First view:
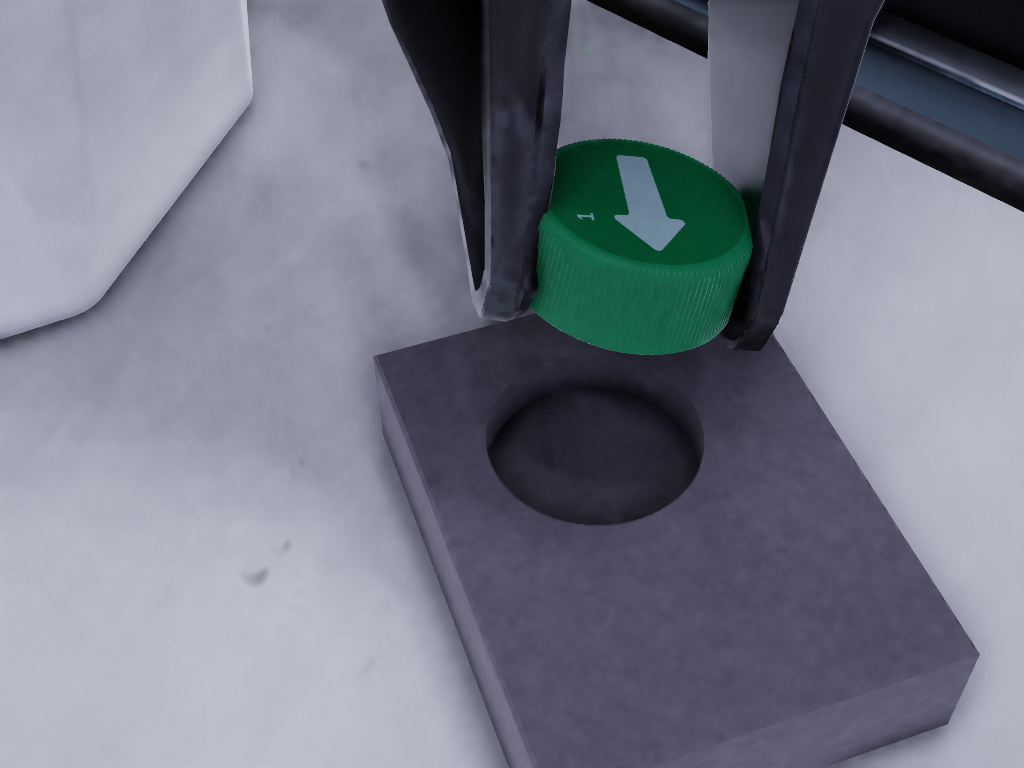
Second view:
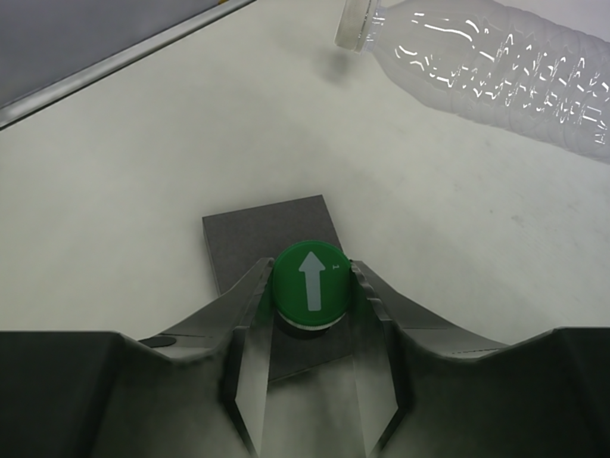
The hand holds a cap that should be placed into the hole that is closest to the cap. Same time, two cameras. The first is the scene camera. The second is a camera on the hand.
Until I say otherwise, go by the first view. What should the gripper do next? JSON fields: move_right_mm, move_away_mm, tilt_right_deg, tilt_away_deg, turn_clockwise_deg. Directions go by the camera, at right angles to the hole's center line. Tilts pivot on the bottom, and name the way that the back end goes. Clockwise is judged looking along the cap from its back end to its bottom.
{"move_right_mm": -2.4, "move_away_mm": -2.7, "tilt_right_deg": -10, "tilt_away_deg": -8, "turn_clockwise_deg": 0}
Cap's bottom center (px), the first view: (621, 279)
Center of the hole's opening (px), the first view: (594, 435)
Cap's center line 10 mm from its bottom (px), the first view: (639, 217)
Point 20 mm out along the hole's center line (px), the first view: (599, 342)
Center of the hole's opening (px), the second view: (303, 302)
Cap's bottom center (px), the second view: (311, 287)
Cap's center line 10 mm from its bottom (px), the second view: (312, 282)
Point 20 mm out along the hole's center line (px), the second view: (313, 289)
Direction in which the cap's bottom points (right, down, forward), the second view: [-0.01, 0.32, 0.95]
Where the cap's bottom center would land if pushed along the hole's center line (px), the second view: (297, 307)
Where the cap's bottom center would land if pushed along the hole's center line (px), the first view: (612, 421)
